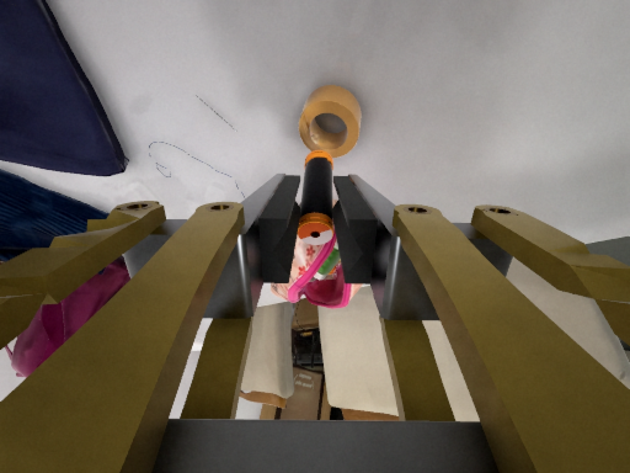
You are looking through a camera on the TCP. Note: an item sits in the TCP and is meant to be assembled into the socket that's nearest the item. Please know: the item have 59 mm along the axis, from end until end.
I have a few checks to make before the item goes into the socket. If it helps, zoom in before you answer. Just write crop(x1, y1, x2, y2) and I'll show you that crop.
crop(230, 30, 440, 240)
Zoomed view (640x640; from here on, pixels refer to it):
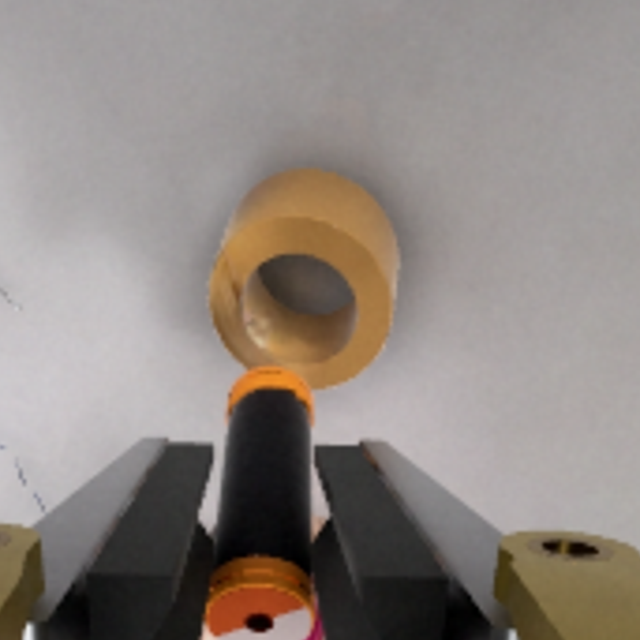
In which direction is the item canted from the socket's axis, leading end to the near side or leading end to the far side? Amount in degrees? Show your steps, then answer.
Leading end at (270, 402)
50 mm back along its center line: (261, 583)
If it were straight, that would be at (223, 596)
The difference has a component of 18.7 px to the near side
At about 3.53 px/mm, that's 18.7 / 3.53 = 5.3 mm
Its tail end leans asin(5.3 / 50) = 6° that way, so its leading end points to the far side
=> Far side, 6°
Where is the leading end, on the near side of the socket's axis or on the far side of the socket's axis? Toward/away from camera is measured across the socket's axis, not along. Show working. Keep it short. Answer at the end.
Leading end at (270, 402), socket at (299, 312)
Gap along the axis ≈ 36.1 mm
Pushed straight in, it lands at (295, 300)
Its miss has a component of 10.7 px to the near side
Scale that way ≈ 3.87 px/mm
Offset = 10.7 / 3.87 = 2.8 mm
=> Near side
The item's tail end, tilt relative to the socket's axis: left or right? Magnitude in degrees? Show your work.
Leading end at (270, 402)
50 mm back along its center line: (261, 583)
If it were straight, that would be at (223, 596)
The difference has a component of 33.6 px right
At about 5.99 px/mm, that's 33.6 / 5.99 = 5.6 mm
Its tail end leans asin(5.6 / 50) = 6° that way, so its leading end points left
=> Right, 6°
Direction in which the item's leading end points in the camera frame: [0.04, -0.78, 0.63]
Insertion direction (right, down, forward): [0.17, -0.82, 0.55]
